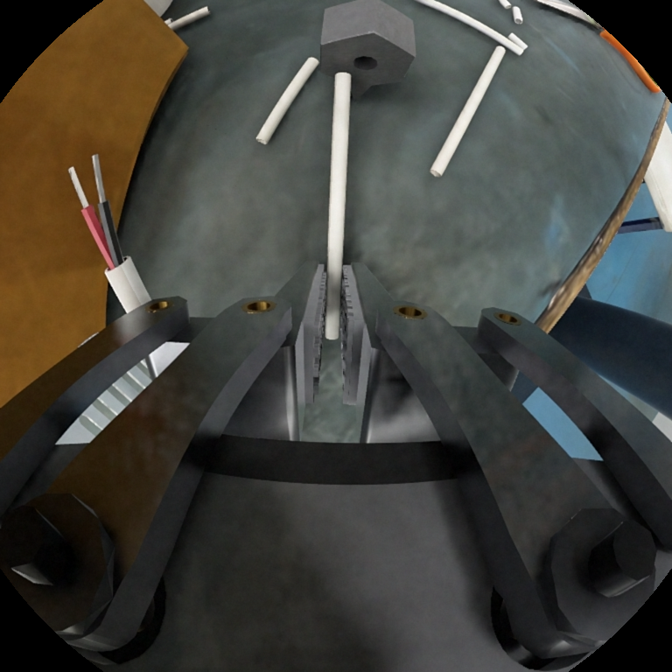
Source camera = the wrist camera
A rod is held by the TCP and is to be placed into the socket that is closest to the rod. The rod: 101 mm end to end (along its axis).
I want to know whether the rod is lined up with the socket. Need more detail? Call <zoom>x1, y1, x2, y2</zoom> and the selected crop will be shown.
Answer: <zoom>280, 20, 400, 140</zoom>
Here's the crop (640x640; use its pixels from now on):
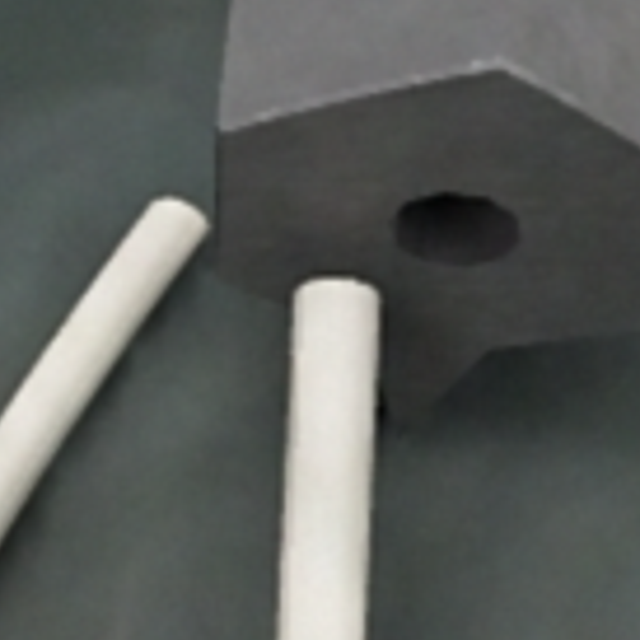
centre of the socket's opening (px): (455,230)
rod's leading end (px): (337,295)
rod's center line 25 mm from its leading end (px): (321,629)
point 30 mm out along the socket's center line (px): (443,601)
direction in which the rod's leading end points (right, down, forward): [0.04, -0.88, -0.47]
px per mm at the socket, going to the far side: 8.7
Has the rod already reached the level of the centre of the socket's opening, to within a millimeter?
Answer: no
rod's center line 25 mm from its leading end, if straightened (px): (319,604)
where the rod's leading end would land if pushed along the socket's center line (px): (340,252)
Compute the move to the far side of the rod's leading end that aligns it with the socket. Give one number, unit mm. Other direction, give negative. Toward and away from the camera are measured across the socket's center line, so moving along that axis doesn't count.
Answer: -3.2
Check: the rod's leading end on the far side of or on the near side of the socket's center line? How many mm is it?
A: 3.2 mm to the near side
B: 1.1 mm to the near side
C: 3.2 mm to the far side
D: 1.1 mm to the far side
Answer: C
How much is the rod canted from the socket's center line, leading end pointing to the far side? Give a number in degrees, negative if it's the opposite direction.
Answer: -12
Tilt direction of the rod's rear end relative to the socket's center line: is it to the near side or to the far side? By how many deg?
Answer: far side, 12°
